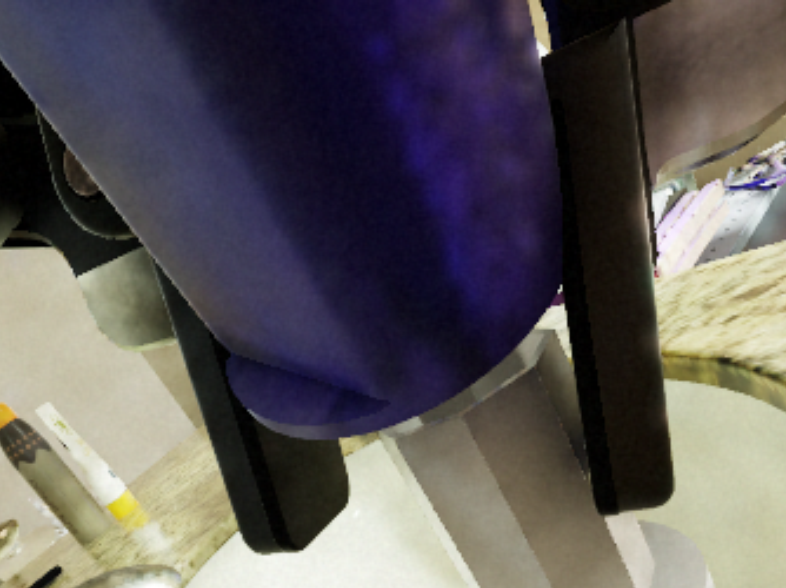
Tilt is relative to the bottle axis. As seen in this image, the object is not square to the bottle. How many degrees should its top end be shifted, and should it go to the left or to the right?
2 degrees, to the left

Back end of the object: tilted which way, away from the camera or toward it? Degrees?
Toward the camera, 27°

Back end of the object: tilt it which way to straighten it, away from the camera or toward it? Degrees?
Away from the camera, 27°

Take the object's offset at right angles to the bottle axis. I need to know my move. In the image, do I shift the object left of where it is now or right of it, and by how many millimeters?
Right of it, 2.8 mm

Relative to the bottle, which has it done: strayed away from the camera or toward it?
toward

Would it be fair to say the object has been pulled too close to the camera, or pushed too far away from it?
pulled

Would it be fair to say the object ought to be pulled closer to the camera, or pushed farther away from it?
pushed
